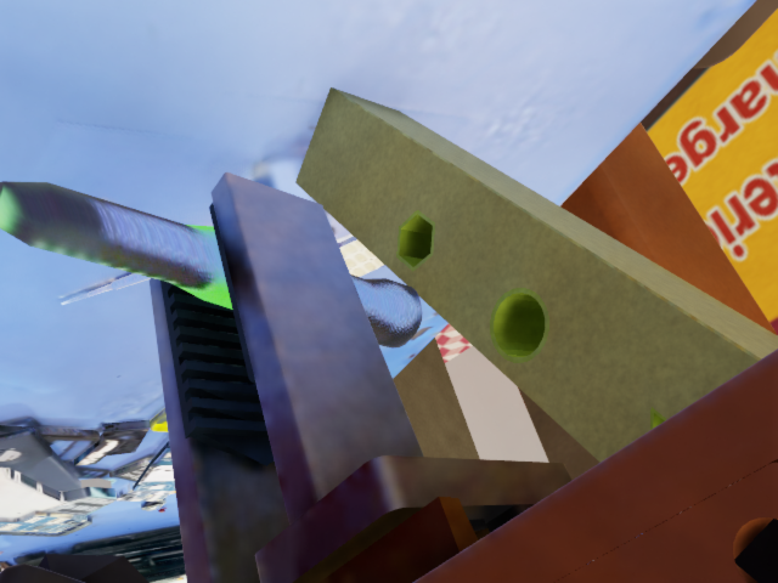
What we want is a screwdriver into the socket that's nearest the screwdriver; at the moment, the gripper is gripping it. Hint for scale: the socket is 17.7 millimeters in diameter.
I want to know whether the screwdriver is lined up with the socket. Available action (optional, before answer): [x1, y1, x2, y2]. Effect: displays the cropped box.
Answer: [340, 180, 620, 460]
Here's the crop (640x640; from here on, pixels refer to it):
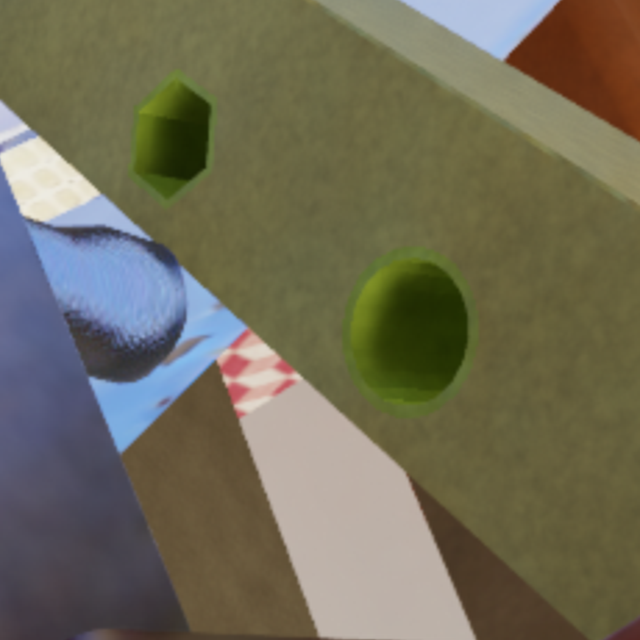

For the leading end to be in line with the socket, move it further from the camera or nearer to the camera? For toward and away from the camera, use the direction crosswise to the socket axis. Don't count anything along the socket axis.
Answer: nearer

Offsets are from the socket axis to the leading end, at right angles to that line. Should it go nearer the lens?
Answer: Yes

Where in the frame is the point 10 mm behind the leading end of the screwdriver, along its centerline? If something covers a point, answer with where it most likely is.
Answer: (83, 297)

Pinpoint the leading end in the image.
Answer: (152, 316)

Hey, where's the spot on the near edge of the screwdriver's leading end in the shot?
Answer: (195, 320)

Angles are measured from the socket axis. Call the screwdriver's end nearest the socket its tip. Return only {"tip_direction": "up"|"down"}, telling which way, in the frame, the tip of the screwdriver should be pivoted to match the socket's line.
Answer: {"tip_direction": "up"}

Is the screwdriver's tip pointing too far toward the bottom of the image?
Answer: Yes

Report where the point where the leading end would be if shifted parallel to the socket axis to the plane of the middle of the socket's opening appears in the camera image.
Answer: (363, 335)

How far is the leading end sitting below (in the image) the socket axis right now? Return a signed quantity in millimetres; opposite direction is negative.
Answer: 1.0

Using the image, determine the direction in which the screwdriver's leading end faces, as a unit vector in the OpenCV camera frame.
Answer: [0.74, 0.23, 0.63]

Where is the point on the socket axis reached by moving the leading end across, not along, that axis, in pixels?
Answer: (195, 311)

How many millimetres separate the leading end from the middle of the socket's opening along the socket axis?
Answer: 34.9 mm

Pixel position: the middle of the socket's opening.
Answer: (407, 331)
